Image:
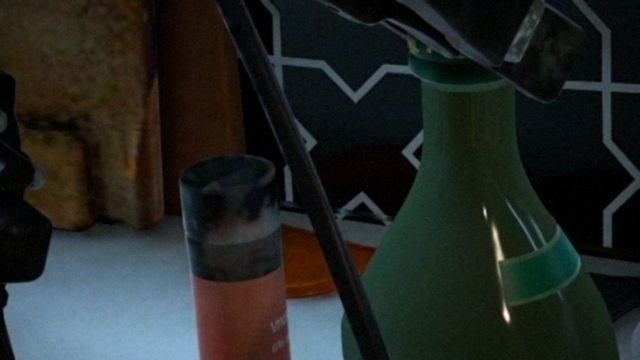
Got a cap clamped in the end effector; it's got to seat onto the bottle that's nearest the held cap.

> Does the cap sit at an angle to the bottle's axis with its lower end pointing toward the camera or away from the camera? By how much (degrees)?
away, 1°
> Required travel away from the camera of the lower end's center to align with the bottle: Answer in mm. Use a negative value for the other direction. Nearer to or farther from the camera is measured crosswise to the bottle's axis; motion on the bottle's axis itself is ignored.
6
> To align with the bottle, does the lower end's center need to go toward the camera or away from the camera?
away
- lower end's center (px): (467, 68)
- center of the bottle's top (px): (467, 78)
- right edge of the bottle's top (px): (515, 76)
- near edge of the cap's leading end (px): (467, 87)
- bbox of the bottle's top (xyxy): [421, 64, 514, 92]
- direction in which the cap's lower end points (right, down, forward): [0.06, 0.93, 0.37]
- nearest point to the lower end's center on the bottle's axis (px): (467, 62)
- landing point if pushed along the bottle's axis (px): (467, 84)
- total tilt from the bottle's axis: 1°
